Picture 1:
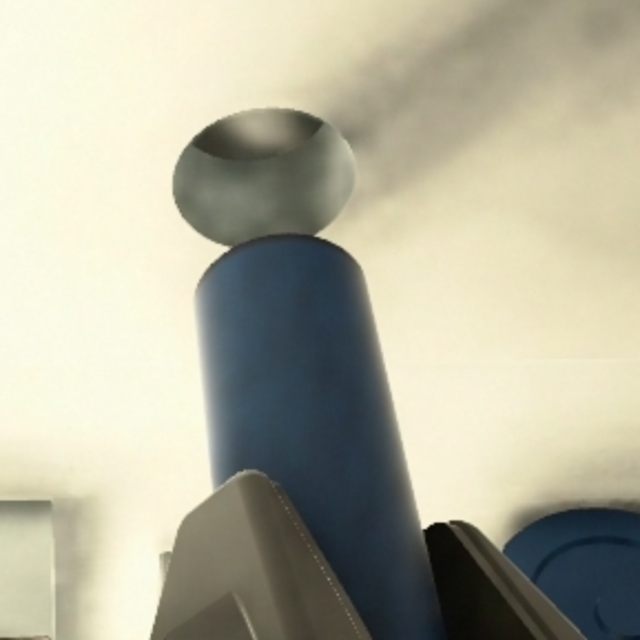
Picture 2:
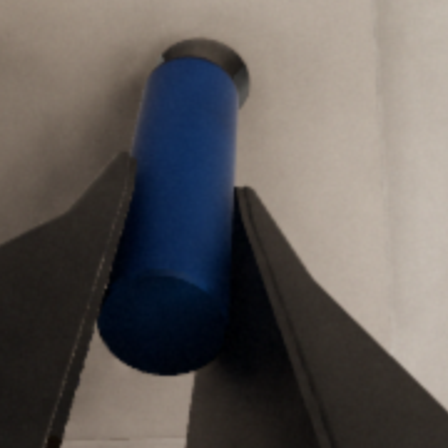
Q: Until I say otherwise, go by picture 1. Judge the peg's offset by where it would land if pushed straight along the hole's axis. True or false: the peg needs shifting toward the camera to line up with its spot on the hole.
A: True
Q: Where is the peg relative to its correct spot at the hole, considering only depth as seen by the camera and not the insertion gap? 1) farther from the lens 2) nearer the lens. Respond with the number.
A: 1
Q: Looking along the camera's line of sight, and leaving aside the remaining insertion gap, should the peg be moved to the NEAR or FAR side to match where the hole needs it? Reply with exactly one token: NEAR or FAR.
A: NEAR
